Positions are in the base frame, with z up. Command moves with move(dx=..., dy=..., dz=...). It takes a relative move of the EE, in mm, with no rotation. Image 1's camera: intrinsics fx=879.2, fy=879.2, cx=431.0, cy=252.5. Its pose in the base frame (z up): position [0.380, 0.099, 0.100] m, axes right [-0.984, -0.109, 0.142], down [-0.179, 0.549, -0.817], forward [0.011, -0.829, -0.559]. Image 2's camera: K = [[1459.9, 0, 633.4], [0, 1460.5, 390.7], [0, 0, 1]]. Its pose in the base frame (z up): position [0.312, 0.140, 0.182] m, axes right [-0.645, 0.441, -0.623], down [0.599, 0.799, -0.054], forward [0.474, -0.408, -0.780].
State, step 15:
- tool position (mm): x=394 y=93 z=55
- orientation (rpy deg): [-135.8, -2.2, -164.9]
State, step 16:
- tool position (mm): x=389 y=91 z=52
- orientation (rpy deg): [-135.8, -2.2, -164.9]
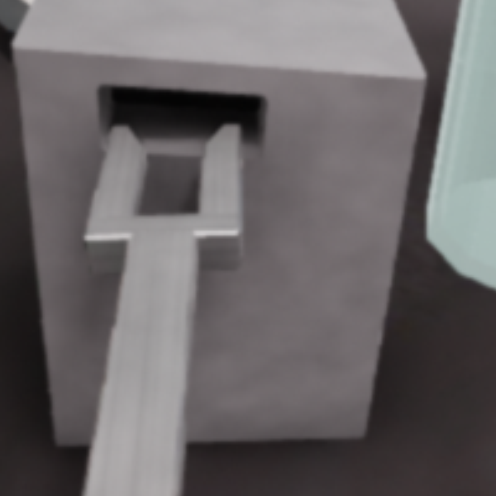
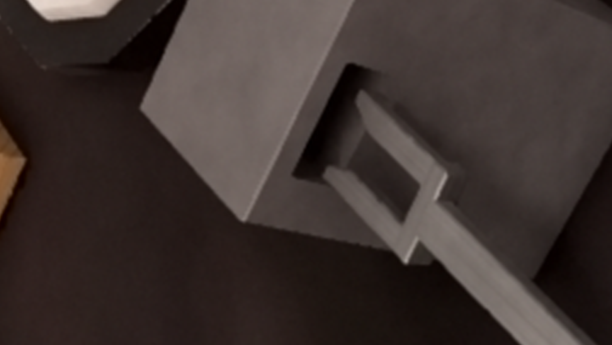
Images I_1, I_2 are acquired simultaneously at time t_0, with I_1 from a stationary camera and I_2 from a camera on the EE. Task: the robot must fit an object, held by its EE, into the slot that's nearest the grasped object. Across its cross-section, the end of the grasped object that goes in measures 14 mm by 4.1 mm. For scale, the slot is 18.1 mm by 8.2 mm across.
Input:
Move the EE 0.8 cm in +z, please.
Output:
move(dx=0, dy=0, dz=8)
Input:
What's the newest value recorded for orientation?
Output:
[-135.8, -2.2, -164.9]
